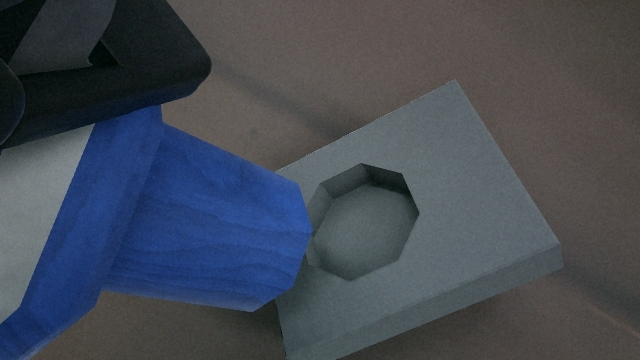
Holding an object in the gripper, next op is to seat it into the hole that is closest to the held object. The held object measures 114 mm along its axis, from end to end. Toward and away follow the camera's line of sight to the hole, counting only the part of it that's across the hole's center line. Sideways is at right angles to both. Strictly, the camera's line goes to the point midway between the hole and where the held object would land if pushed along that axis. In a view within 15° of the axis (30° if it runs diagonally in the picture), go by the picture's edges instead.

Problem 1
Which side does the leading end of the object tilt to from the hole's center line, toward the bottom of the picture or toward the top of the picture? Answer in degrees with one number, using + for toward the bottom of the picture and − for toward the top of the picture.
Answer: -15

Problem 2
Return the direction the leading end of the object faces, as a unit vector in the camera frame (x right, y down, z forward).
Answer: [0.62, 0.30, 0.72]

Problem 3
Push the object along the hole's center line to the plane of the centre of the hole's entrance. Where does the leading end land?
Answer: (292, 264)

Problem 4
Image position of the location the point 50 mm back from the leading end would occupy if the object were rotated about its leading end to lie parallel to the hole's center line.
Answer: (116, 133)

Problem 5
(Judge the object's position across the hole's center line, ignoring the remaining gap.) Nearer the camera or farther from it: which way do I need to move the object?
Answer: Nearer the camera.

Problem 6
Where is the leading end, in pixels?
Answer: (259, 240)

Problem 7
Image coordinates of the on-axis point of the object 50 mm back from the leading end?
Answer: (68, 183)

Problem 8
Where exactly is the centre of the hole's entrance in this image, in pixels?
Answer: (355, 218)

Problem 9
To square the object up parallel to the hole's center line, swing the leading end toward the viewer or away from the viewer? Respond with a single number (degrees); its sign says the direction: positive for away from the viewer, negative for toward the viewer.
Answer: 4

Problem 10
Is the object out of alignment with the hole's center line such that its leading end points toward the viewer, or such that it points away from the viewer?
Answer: Toward
